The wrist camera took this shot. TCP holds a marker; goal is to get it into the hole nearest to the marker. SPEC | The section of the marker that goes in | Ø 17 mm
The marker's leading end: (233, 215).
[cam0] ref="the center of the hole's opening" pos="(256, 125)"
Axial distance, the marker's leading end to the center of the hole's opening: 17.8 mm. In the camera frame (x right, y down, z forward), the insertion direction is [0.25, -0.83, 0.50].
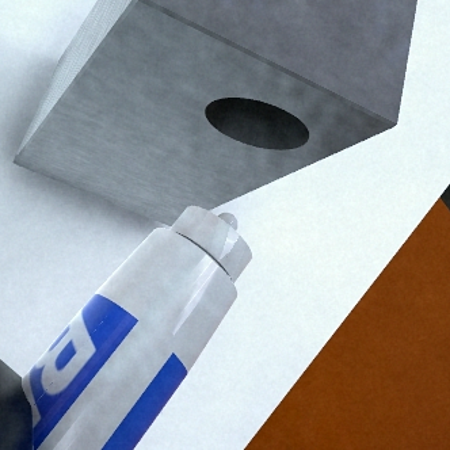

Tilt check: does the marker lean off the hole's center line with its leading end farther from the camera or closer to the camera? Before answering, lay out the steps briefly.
If it were straight, the marker would be seen about 73° from end-on
It's seen about 70° from end-on
Its rear end leans 73 - 70 = 3° closer to the camera, so its leading end points farther from the camera
Final answer: farther

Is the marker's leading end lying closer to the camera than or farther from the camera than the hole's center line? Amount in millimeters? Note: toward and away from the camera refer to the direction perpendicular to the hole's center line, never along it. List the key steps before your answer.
Leading end at (233, 215), hole at (256, 125)
Gap along the axis ≈ 17.8 mm
Pushed straight in, it lands at (260, 115)
Its miss has a component of 10.5 px closer to the camera
Scale that way ≈ 2.52 px/mm
Offset = 10.5 / 2.52 = 4.2 mm
Final answer: closer, 4.2 mm

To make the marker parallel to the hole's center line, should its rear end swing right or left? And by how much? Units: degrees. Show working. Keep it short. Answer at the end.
Leading end at (233, 215)
30 mm back along its center line: (101, 385)
If it were straight, that would be at (175, 426)
The difference has a component of 82.3 px left
At about 7.47 px/mm, that's 82.3 / 7.47 = 11.0 mm
Its rear end leans asin(11.0 / 30) = 22° that way, so its leading end points right
Final answer: right, 22°

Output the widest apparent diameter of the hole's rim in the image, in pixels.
107 px

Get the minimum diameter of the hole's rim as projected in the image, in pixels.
45 px

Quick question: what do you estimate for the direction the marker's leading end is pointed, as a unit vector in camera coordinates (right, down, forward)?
[0.58, -0.64, 0.50]

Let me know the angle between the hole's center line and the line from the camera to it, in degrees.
65°
